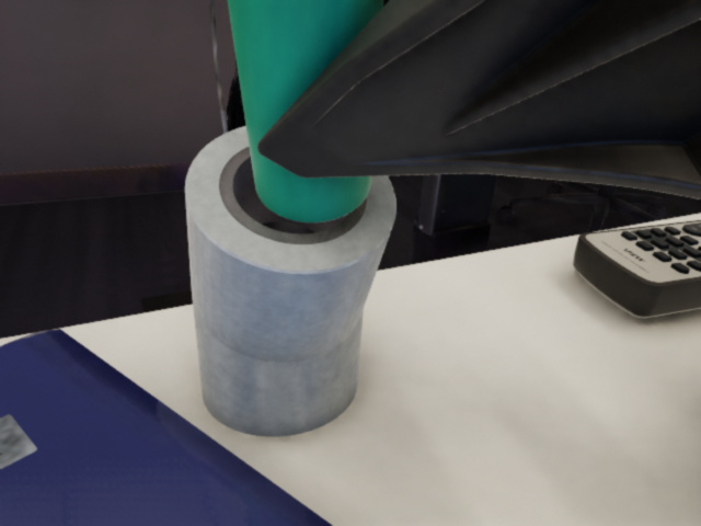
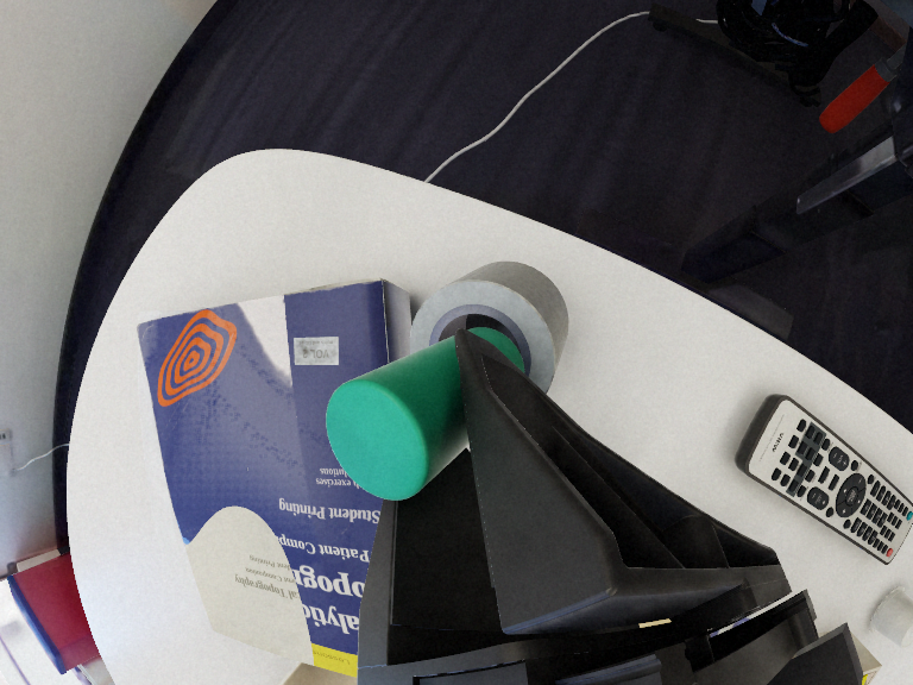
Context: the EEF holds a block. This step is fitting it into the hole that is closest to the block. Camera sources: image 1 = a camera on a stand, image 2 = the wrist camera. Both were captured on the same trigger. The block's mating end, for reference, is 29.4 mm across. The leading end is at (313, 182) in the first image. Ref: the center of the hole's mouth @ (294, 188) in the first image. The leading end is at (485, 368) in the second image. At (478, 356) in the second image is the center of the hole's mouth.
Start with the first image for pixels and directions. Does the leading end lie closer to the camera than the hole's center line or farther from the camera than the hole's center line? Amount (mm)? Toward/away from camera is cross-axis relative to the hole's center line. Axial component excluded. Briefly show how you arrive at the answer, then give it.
The first image: leading end at (313, 182), hole at (294, 188)
The second image: leading end at (485, 368), hole at (478, 356)
Let g be the gap along the axis, d the offset away from the first image's camera, and s the offset to the right in the first image
s ≈ 4.5 mm
In the first image it looks 2.1 mm out along the axis: 0.72 g + 0.7 d - 0.02 s = 2.1
In the second image it looks 1.5 mm out along the axis: 0.48 g - 0.87 d + 0.1 s = 1.5
Solving: g = 2.7 mm, d = 0.3 mm
=> Farther, 0.3 mm

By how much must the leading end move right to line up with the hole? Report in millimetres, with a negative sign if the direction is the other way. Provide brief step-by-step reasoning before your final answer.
Leading end at (313, 182), hole at (294, 188)
Gap along the axis ≈ 2.6 mm
Pushed straight in, it lands at (312, 190)
Its miss has a component of 17.7 px right
Scale that way ≈ 3.93 px/mm
Offset = 17.7 / 3.93 = 4.5 mm
=> -4.5

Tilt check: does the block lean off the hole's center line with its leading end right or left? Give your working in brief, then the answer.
Leading end at (313, 182)
30 mm back along its center line: (307, 77)
If it were straight, that would be at (331, 80)
The difference has a component of 24.1 px left
At about 4.75 px/mm, that's 24.1 / 4.75 = 5.1 mm
Its tail end leans asin(5.1 / 30) = 10° that way, so its leading end points right
=> Right

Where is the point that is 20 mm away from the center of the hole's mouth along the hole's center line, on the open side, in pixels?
(303, 125)

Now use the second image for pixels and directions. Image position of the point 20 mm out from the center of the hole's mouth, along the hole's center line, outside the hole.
(457, 380)

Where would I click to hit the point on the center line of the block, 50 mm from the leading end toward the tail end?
(398, 424)

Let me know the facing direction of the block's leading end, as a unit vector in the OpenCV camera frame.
[0.47, -0.21, 0.86]

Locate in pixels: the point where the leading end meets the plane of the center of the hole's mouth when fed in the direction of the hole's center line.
(487, 365)
